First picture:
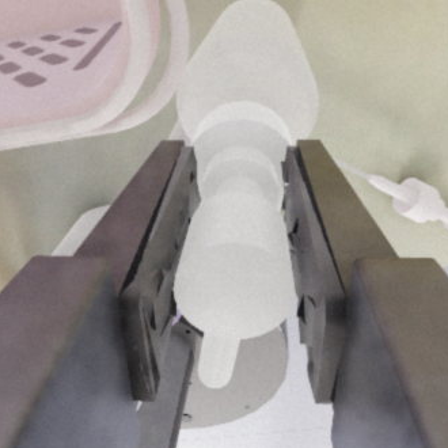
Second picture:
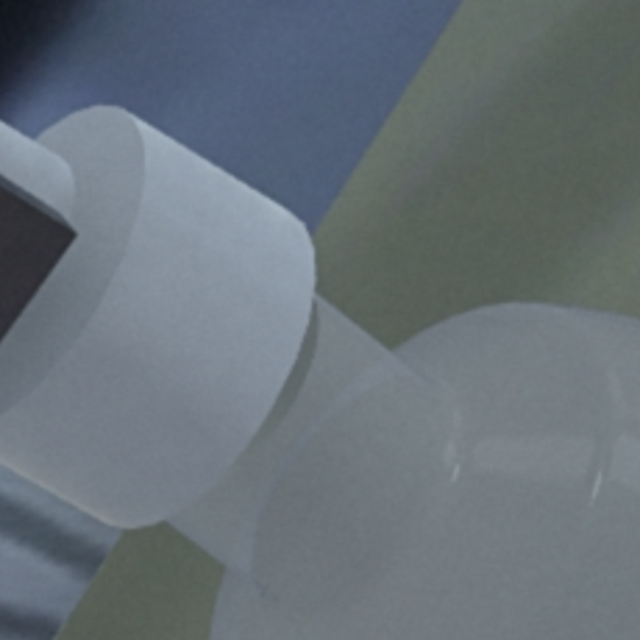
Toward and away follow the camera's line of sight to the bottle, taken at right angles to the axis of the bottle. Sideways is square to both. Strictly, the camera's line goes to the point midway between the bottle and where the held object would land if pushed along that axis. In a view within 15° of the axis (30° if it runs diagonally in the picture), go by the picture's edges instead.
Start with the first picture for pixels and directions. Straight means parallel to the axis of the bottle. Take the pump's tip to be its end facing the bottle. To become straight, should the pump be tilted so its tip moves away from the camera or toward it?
It should be tilted so its tip moves toward the camera.
